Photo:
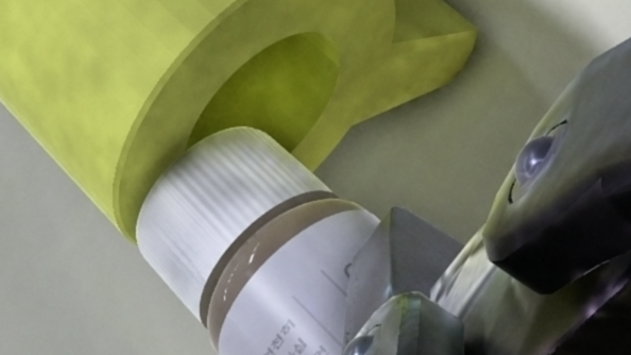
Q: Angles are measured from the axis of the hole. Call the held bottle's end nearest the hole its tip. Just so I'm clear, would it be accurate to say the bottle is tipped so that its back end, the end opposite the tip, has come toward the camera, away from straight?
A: Yes
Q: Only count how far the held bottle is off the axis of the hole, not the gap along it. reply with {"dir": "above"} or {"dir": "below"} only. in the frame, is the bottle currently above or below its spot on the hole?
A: {"dir": "below"}
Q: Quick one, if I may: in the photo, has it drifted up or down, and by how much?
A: Down, 11.6 mm
